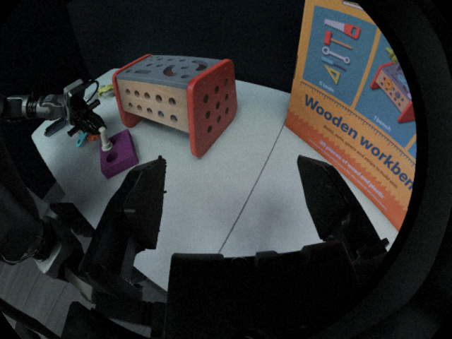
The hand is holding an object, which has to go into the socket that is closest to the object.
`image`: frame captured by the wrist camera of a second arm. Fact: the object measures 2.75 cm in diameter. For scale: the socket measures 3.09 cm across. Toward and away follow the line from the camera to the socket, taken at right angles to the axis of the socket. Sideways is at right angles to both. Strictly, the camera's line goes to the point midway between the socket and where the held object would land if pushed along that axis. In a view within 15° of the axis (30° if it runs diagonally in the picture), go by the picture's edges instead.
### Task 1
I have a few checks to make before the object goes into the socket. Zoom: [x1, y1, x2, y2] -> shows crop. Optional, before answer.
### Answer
[40, 100, 140, 200]
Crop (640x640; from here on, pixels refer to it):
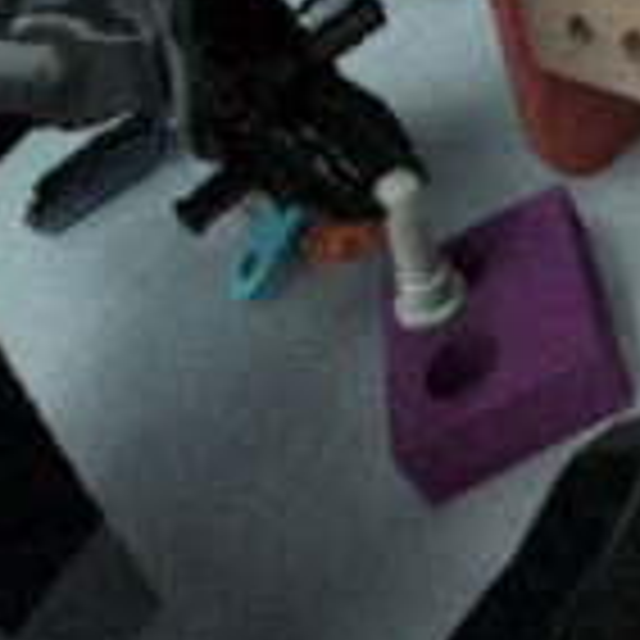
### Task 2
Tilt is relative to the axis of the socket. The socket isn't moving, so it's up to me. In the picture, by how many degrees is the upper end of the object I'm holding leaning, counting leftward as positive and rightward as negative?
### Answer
-11.6°
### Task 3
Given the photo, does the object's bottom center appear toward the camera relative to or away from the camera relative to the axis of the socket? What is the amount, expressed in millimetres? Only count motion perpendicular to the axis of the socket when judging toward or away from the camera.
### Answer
Unclear from this view: somewhere between 22.0 mm toward and 8.0 mm toward. I'd look again from closer, or from another side.
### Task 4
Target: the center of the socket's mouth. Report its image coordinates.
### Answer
(451,277)
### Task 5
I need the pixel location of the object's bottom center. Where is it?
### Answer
(433,305)
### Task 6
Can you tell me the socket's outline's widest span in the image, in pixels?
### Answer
81 px
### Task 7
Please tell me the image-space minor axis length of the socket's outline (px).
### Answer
44 px
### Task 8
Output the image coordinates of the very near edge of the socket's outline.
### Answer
(463,296)
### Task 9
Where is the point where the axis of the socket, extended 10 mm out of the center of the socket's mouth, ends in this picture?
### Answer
(439,258)
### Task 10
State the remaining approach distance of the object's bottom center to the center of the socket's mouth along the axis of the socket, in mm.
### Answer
3.0 mm
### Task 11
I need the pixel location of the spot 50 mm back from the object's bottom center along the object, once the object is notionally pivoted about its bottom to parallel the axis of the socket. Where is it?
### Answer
(369,204)
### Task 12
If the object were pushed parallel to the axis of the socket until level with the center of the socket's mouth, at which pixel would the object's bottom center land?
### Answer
(436,310)
